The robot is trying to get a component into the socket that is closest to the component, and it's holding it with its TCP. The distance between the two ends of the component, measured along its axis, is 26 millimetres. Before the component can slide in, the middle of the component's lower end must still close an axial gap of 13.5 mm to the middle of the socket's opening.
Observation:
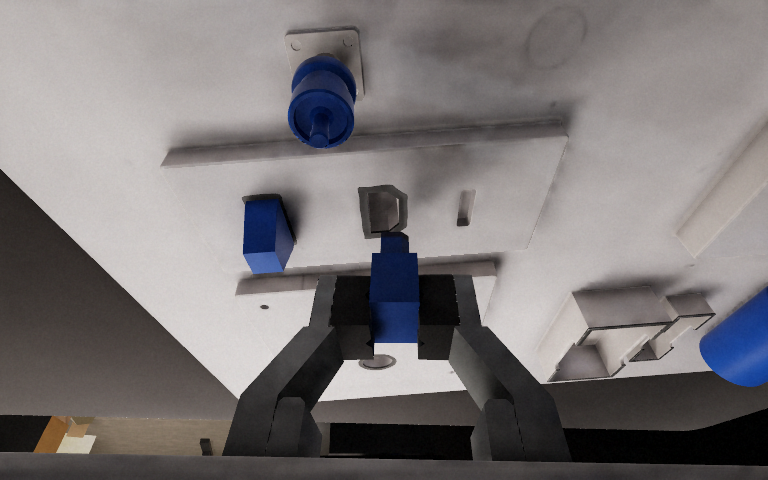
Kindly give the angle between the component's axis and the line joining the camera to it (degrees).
49°
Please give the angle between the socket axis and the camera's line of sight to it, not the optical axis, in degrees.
44°
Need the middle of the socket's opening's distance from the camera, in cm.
12.0 cm
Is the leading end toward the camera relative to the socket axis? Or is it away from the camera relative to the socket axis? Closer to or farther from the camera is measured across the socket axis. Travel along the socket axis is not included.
away
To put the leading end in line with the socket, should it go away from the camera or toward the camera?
toward
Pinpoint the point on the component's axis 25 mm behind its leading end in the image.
x=395, y=321
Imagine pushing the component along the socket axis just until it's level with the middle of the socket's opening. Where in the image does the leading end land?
x=392, y=219
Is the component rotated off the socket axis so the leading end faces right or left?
right
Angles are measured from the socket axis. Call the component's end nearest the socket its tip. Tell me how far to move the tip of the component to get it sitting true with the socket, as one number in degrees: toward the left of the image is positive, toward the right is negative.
5°
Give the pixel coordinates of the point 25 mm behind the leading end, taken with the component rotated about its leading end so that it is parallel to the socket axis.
x=403, y=321
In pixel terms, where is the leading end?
x=395, y=250
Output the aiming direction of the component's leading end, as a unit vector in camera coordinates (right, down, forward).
[0.03, -0.73, 0.68]
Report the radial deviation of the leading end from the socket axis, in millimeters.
4 mm
